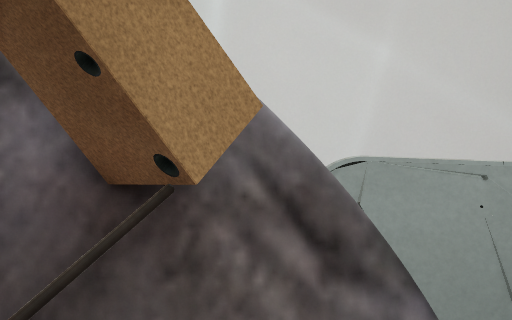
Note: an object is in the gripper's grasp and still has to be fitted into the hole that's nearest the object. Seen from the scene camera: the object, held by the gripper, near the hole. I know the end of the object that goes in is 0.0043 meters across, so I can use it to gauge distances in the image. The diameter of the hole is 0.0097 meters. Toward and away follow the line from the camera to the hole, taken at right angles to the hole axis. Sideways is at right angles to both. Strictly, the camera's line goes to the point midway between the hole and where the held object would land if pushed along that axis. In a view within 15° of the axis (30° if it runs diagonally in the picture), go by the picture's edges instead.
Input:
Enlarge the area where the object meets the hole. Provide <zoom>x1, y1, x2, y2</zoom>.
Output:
<zoom>80, 120, 210, 250</zoom>
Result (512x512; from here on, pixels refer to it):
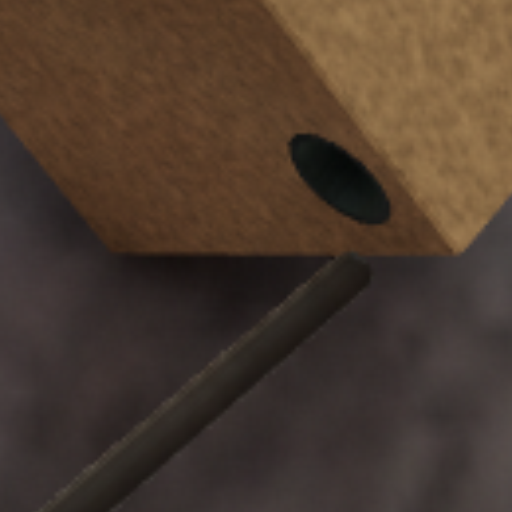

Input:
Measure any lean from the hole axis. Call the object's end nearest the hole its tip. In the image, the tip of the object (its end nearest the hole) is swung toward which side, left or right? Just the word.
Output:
right

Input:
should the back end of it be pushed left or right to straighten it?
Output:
right

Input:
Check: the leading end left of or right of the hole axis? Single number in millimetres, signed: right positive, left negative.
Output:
7
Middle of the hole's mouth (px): [339, 179]
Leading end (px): [361, 264]
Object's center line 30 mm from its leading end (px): [118, 474]
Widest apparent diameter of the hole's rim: 107 px
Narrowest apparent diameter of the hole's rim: 45 px
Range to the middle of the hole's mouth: 44.7 cm
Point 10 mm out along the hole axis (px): [274, 255]
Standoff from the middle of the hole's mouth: 5 mm
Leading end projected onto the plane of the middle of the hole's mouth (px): [396, 223]
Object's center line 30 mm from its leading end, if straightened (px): [160, 500]
